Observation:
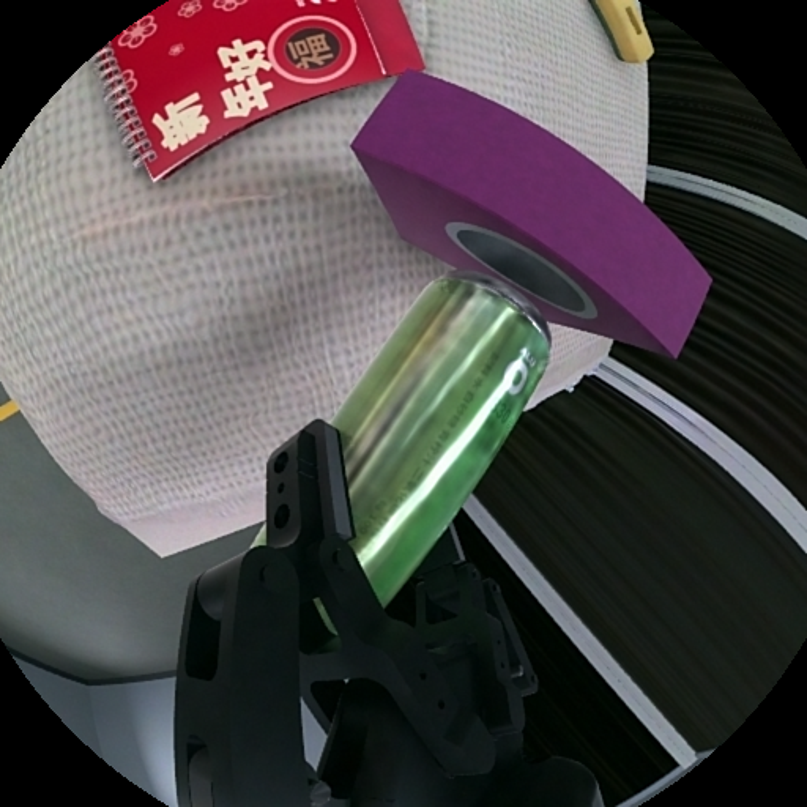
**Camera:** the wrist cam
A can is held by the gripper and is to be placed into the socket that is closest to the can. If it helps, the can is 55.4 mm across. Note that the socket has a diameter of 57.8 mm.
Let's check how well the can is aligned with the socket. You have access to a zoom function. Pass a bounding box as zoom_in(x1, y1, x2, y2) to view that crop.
zoom_in(220, 130, 670, 580)
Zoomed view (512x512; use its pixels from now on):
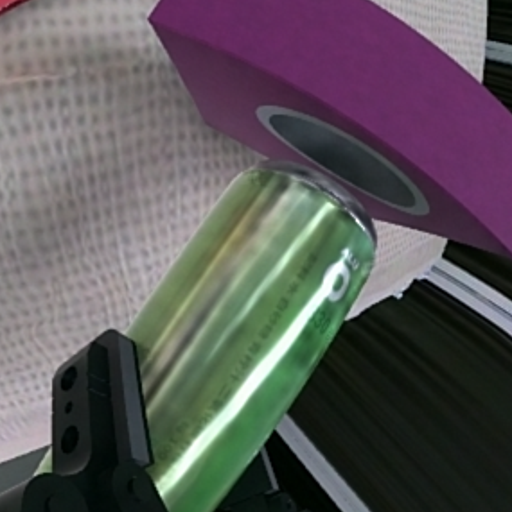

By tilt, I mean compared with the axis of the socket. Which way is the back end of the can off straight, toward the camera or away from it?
Toward the camera, by 24°.

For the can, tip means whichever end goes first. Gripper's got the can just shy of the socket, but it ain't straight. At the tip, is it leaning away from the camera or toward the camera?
Away
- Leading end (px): (311, 210)
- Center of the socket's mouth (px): (342, 161)
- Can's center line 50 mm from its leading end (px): (232, 332)
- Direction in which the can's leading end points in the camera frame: [0.56, -0.82, 0.08]
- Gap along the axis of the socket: 21 mm
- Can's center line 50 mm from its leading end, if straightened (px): (239, 328)
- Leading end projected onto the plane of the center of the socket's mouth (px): (340, 160)
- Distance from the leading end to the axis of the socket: 0 mm
